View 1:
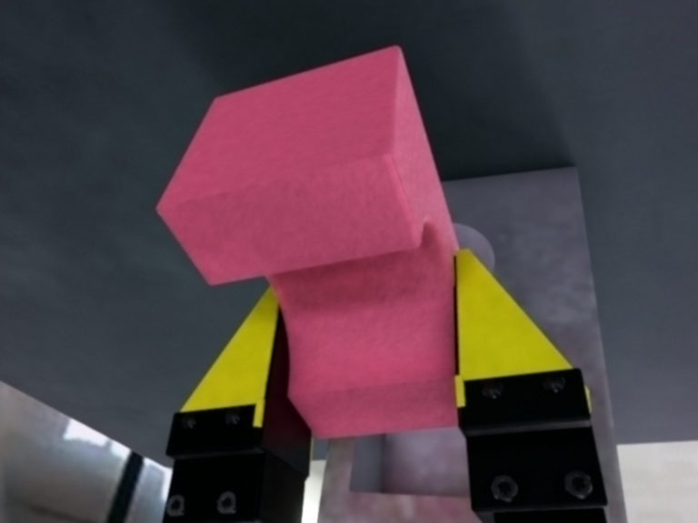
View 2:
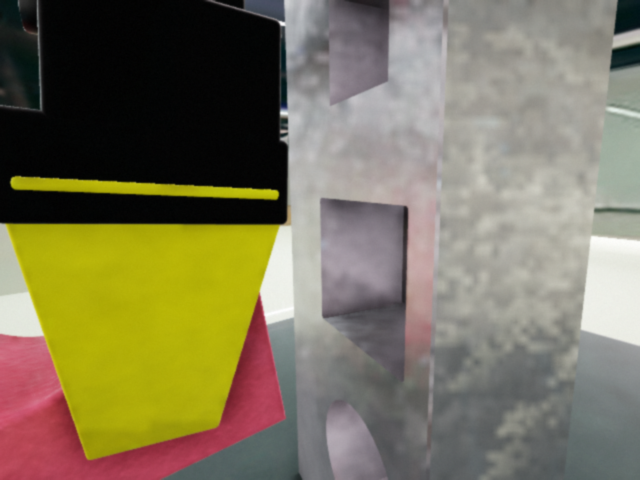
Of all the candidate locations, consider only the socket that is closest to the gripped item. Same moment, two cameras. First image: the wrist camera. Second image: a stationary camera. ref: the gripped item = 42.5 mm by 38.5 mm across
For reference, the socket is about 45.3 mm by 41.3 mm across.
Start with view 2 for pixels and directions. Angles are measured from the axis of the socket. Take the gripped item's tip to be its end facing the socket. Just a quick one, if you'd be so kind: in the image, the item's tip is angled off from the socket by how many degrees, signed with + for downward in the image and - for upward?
-8°

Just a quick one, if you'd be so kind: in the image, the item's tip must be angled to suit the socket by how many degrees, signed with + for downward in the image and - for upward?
+8°

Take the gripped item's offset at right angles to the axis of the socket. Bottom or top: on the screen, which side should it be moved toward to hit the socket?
top

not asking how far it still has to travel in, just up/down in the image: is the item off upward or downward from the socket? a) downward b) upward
a

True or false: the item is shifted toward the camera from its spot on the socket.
True

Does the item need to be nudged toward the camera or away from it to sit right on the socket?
Away from it
